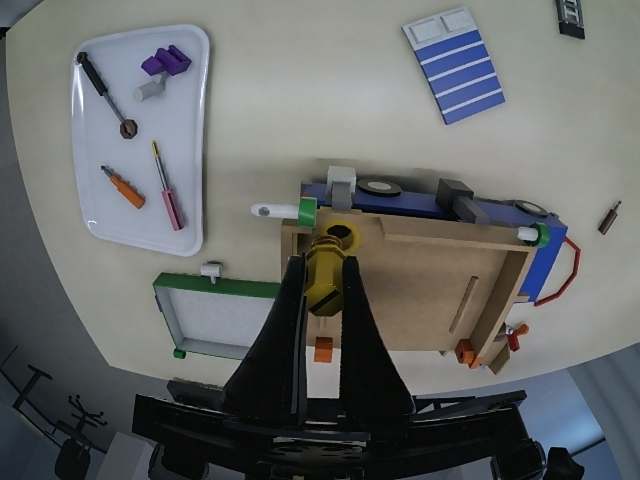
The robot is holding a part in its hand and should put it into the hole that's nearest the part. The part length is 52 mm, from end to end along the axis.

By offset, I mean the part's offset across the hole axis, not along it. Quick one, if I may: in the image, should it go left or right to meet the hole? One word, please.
right
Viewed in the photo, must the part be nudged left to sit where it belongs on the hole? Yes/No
No
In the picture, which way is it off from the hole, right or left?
left
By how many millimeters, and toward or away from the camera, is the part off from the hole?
3.9 mm toward the camera.
